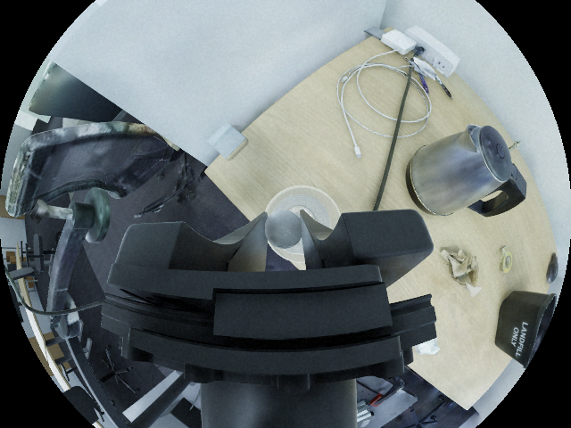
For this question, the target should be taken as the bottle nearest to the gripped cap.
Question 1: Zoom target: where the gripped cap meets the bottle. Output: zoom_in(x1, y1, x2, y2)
zoom_in(230, 160, 330, 260)
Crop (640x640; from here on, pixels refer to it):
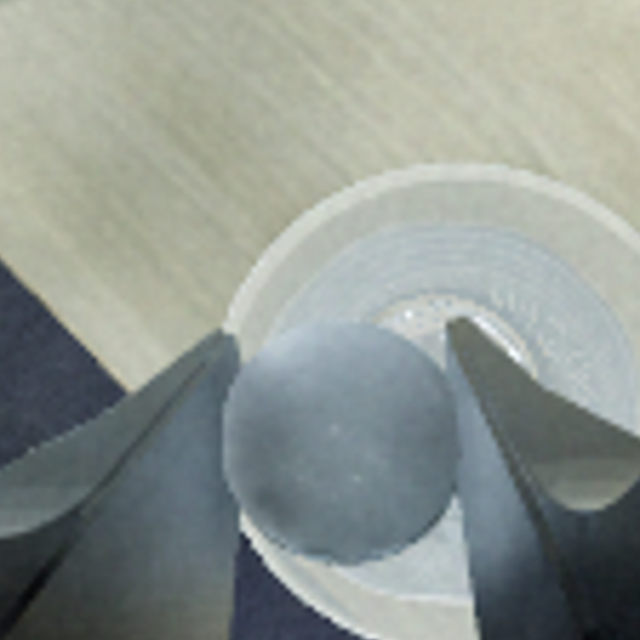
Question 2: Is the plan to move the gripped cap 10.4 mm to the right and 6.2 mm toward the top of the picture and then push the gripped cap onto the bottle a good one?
Not yet. Tilt the gripped cap's tail end 4° to the left and 3° toward the bottom of the picture, pivoting on its leading end. Then make that move, and guide it straight on.
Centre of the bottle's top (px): (436, 394)
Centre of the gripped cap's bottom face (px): (345, 443)
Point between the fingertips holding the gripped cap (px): (333, 348)
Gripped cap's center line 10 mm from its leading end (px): (340, 438)
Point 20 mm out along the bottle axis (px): (428, 385)
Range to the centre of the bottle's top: 15.6 cm
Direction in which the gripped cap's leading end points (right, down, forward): [0.05, 0.14, 0.99]
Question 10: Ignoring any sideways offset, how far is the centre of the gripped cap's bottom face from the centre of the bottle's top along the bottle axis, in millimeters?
Hard to tell from nearly end-on: about 0 to 14 mm. A side view would help.
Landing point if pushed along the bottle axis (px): (353, 444)
